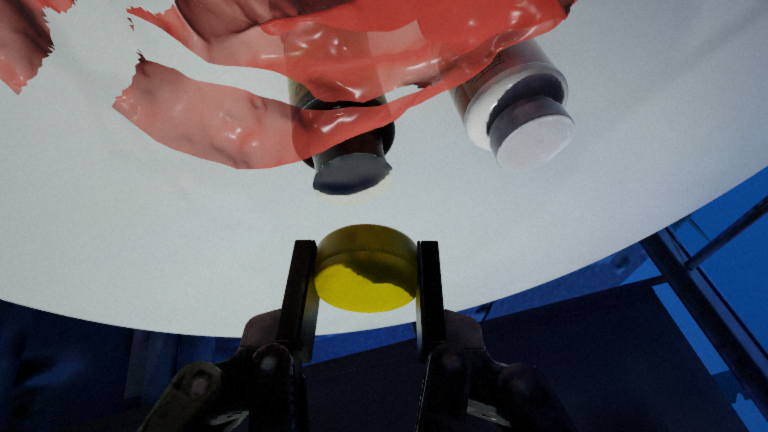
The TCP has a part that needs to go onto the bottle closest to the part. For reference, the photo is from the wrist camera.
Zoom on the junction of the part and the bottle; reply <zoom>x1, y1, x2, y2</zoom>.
<zoom>280, 110, 510, 340</zoom>
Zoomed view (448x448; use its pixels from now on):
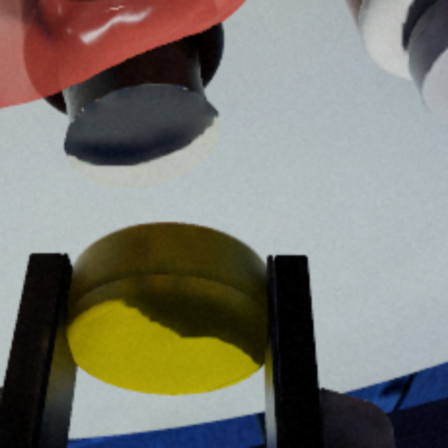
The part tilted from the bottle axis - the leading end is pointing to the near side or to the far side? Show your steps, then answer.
Leading end at (171, 283)
10 mm back along its center line: (169, 327)
If it were straight, that would be at (180, 328)
The difference has a component of 2.5 px to the near side
At about 2.19 px/mm, that's 2.5 / 2.19 = 1.1 mm
Its back end leans asin(1.1 / 10) = 6° that way, so its leading end points to the far side
Answer: far side
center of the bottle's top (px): (144, 140)
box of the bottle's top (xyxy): [64, 84, 221, 188]
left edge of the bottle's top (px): (65, 156)
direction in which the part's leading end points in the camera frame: [0.01, -0.77, 0.64]
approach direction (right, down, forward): [-0.20, -0.81, 0.55]
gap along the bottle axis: 37.1 mm
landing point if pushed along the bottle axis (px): (142, 141)
